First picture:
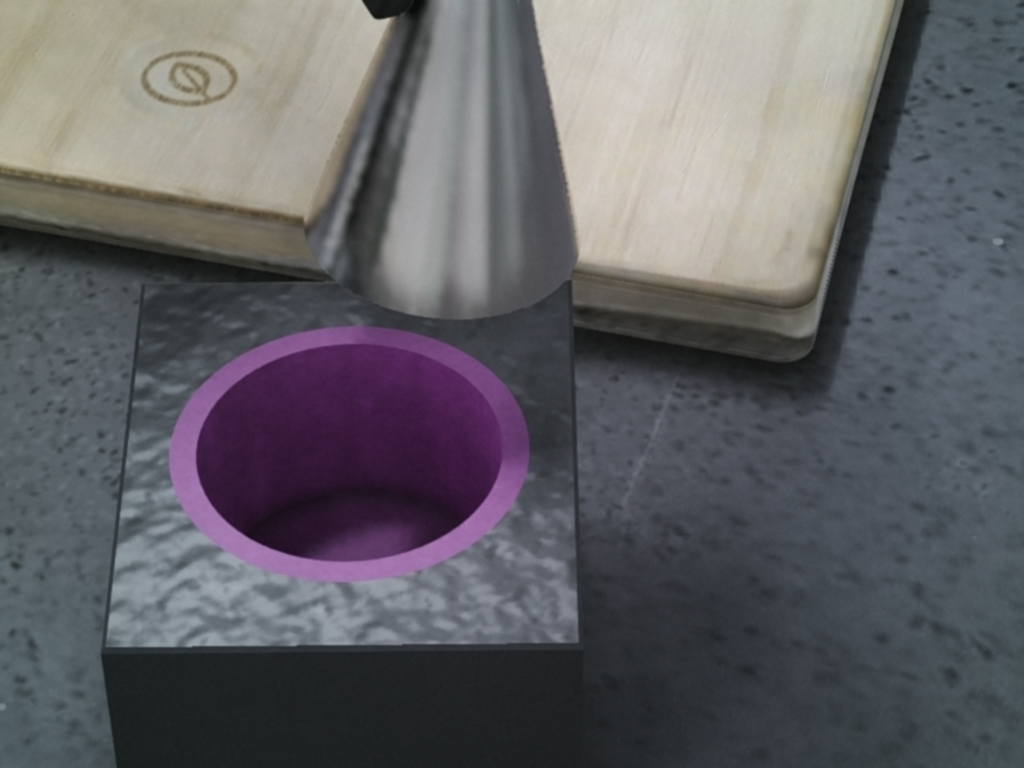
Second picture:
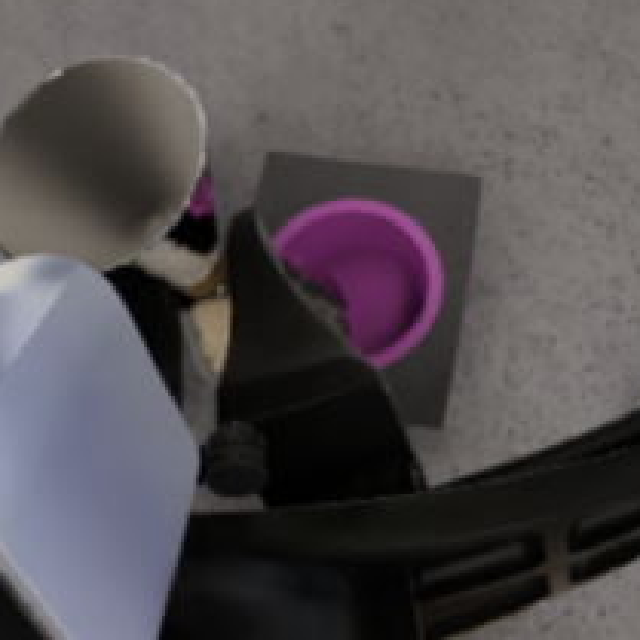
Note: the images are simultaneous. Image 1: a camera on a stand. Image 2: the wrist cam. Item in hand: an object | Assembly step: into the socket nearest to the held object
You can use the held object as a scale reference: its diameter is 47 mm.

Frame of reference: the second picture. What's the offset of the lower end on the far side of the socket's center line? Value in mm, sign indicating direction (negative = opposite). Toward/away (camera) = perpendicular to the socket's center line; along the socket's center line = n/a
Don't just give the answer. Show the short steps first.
The second picture: lower end at [268, 329], socket at [348, 283]
The first picture: lower end at [442, 232], socket at [349, 449]
Let g be the gap along the axis, d the offset away from the second picture's camera, and s the offset to the right in the second picture
s ≈ -27.1 mm
In the second picture it looks -9.5 mm out along the axis: 0.34 g + 0.93 d + 0.15 s = -9.5
In the first picture it looks 35.7 mm out along the axis: 0.71 g - 0.64 d - 0.31 s = 35.7
Solving: g = 25.0 mm, d = -15.0 mm
So: -15.0
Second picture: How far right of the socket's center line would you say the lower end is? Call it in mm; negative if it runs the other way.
-27.1
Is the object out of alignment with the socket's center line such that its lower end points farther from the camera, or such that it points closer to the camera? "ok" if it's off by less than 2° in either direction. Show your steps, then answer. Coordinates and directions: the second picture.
Lower end at [268, 329]
50 mm back along its center line: [211, 278]
If it were straight, that would be at [237, 269]
The difference has a component of 0.5 px closer to the camera
At about 3.94 px/mm, that's 0.5 / 3.94 = 0.1 mm
Its rear end leans asin(0.1 / 50) = 0° that way
So: ok
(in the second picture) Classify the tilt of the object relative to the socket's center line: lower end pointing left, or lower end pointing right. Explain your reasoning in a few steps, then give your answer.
Lower end at [268, 329]
50 mm back along its center line: [211, 278]
If it were straight, that would be at [237, 269]
The difference has a component of 26.8 px left
At about 4.36 px/mm, that's 26.8 / 4.36 = 6.1 mm
Its rear end leans asin(6.1 / 50) = 7° that way, so its lower end points right
So: right
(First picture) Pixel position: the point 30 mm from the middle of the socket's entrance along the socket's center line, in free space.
[342, 318]
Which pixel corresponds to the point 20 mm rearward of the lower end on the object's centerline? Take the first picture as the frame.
[452, 137]
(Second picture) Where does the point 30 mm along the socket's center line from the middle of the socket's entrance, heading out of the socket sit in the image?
[342, 249]
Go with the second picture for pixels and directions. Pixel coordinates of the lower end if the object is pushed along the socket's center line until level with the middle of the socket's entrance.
[280, 350]
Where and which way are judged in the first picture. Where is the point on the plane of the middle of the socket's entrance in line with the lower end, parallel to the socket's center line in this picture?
[445, 340]
